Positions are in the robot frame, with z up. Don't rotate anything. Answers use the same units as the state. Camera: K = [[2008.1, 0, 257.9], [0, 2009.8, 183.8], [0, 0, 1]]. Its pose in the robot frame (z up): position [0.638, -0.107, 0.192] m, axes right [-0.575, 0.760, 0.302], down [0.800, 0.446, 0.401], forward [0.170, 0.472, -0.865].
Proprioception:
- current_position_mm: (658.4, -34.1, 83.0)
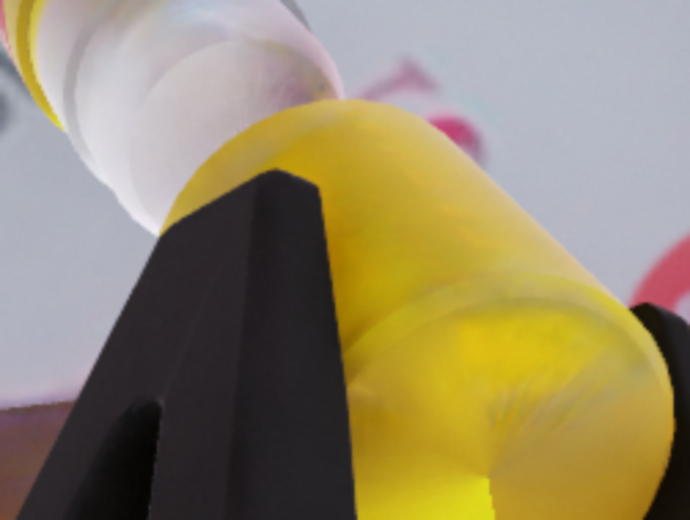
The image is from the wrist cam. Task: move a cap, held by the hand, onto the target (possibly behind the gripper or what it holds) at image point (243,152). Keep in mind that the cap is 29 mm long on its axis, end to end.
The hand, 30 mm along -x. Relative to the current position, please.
(-30.0, 0.0, 0.0)
